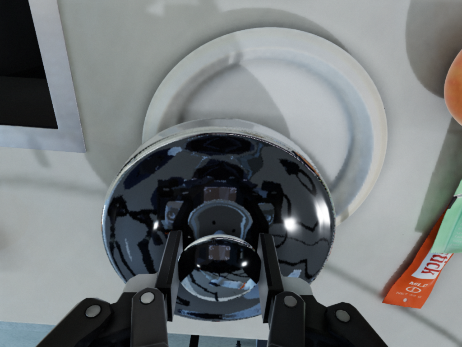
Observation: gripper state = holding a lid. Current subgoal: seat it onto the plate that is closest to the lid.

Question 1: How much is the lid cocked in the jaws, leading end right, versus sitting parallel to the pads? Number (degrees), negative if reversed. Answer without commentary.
-1
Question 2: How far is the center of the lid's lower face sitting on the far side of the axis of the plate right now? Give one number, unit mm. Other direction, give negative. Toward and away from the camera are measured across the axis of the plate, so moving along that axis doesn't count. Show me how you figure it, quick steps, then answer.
Leading end at (220, 223), plate at (260, 161)
Gap along the axis ≈ 26.2 mm
Pushed straight on, it lands at (222, 199)
Its miss has a component of 38.6 px farther from the camera
Scale that way ≈ 1.32 px/mm
Offset = 38.6 / 1.32 = 29.2 mm
Final answer: +29.2
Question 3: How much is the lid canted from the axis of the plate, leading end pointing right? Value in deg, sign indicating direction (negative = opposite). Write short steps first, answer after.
Leading end at (220, 223)
30 mm back along its center line: (219, 257)
If it were straight, that would be at (215, 260)
The difference has a component of 3.9 px right
At about 1.95 px/mm, that's 3.9 / 1.95 = 2.0 mm
Its rear end leans asin(2.0 / 30) = 4° that way, so its leading end points left
Final answer: -4
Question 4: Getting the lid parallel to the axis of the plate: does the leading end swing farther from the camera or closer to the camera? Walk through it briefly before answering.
Leading end at (220, 223)
30 mm back along its center line: (219, 257)
If it were straight, that would be at (215, 260)
The difference has a component of 3.0 px closer to the camera
At about 1.44 px/mm, that's 3.0 / 1.44 = 2.1 mm
Its rear end leans asin(2.1 / 30) = 4° that way, so its leading end points farther from the camera
Final answer: closer
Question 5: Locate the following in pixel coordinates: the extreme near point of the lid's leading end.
(218, 117)
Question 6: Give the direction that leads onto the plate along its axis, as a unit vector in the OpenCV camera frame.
[0.04, -0.48, 0.87]
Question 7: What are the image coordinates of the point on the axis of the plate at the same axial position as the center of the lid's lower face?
(262, 182)
